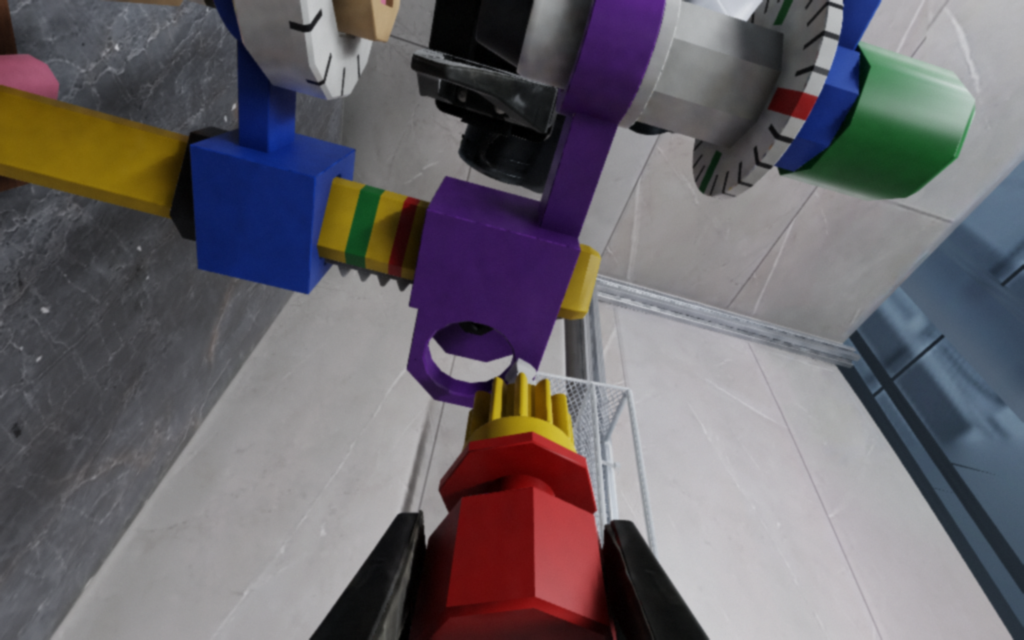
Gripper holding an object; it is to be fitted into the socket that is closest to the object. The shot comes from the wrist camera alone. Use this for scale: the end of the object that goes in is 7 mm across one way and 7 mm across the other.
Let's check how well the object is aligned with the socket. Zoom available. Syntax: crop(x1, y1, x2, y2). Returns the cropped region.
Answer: crop(400, 250, 630, 480)
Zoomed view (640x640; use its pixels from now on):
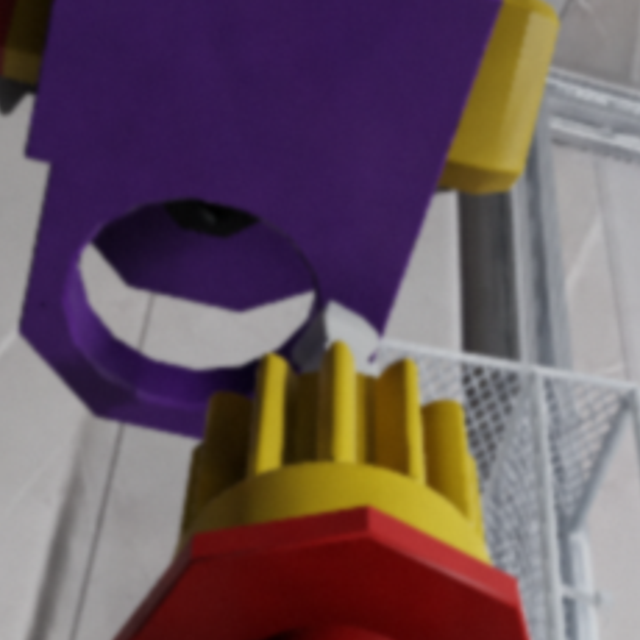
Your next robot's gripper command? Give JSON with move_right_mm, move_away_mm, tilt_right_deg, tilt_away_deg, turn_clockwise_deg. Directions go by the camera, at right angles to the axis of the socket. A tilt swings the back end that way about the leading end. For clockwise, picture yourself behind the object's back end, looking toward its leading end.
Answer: {"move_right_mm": -16.1, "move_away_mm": 3.9, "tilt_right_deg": 0, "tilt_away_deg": 1, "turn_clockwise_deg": 15}
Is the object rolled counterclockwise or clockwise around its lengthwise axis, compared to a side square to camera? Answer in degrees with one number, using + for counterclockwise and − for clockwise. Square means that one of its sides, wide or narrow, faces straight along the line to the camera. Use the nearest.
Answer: -31
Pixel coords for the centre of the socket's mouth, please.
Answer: (214, 186)
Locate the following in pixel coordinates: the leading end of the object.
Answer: (335, 322)
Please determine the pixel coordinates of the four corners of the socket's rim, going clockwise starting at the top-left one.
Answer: (173, 185), (213, 150), (255, 188), (215, 222)
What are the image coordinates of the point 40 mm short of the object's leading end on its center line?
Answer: (331, 589)
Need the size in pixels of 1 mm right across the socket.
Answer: 7.6
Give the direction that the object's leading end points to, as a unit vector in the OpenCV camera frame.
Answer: [0.03, -0.48, 0.87]
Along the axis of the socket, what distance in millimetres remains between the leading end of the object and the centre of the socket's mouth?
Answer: 33 mm
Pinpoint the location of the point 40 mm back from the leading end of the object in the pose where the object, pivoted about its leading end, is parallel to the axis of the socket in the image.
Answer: (330, 597)
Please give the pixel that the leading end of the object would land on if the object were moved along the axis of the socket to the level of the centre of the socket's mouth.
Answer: (338, 173)
